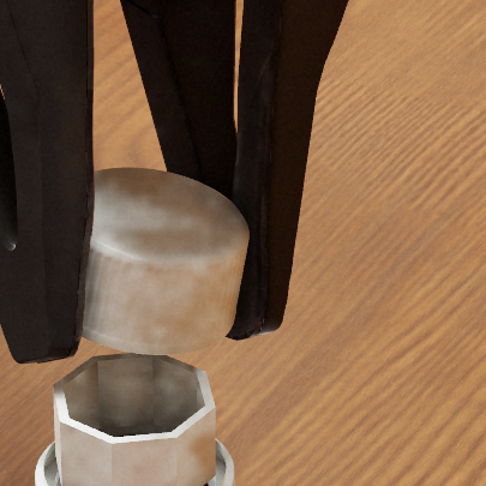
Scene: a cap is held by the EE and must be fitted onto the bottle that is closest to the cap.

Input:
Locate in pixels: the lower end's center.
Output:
(137, 301)
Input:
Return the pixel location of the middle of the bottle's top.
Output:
(133, 395)
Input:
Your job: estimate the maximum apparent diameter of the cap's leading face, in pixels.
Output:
198 px
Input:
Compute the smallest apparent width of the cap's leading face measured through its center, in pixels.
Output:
101 px
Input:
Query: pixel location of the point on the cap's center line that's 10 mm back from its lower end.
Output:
(148, 244)
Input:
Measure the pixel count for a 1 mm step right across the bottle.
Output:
6.8
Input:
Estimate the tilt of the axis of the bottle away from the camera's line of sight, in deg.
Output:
56 degrees
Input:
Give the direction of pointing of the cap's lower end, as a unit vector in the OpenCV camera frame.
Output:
[-0.19, 0.87, 0.46]
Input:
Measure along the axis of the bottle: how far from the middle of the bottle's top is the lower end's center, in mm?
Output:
6 mm
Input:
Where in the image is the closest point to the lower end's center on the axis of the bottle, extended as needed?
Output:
(133, 360)
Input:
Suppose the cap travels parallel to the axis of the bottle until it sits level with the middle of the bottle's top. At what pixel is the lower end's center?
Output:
(137, 336)
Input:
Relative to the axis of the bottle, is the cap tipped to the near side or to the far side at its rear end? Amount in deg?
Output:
far side, 1 degree
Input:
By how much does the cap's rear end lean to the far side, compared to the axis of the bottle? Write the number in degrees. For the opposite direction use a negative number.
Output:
1
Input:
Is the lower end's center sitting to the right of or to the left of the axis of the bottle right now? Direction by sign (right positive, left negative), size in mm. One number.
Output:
1
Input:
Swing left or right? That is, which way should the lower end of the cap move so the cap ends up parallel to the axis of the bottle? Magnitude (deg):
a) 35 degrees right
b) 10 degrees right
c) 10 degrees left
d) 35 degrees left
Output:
b
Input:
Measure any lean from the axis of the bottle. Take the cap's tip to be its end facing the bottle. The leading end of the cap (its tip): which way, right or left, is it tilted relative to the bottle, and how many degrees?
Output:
Left, 10°
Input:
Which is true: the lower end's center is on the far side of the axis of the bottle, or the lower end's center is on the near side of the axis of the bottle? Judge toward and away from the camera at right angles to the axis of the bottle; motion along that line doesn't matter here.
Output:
far side
